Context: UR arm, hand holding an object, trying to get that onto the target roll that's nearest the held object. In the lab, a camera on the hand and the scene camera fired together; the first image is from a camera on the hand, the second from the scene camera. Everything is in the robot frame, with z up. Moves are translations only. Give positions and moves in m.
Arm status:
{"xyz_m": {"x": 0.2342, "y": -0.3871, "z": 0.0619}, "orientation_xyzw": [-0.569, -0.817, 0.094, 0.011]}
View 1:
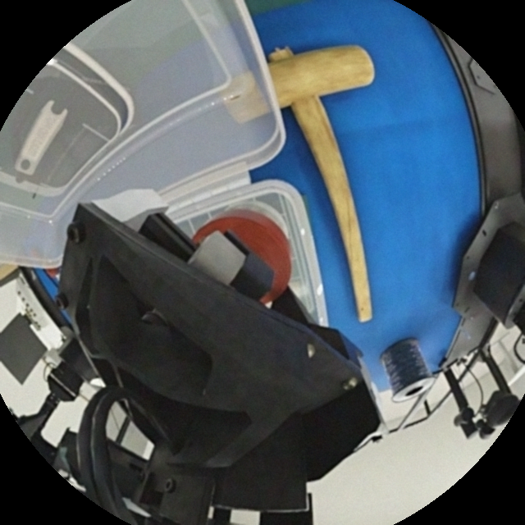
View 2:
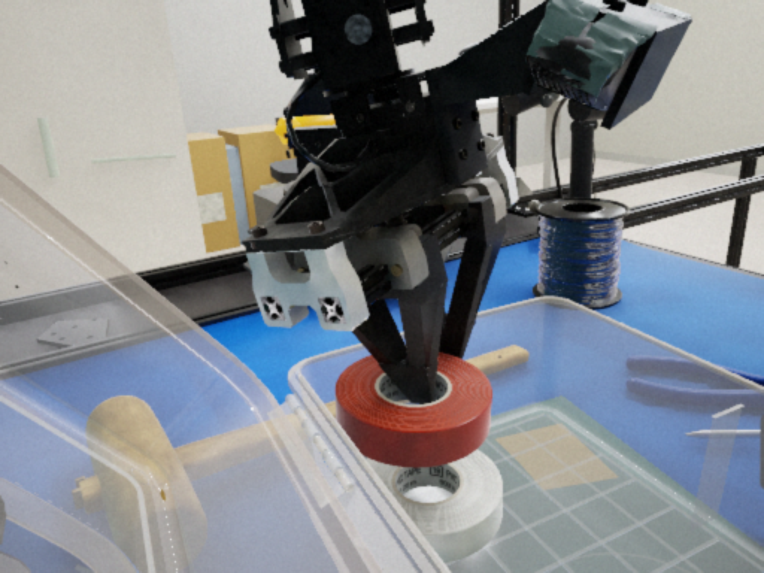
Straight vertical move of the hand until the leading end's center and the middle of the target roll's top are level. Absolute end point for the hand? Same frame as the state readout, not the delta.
{"x": 0.2342, "y": -0.3871, "z": 0.0264}
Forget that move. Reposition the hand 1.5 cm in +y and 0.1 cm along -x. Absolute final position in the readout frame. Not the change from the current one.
{"x": 0.2332, "y": -0.3721, "z": 0.0619}
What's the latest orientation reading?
[-0.569, -0.817, 0.094, 0.011]
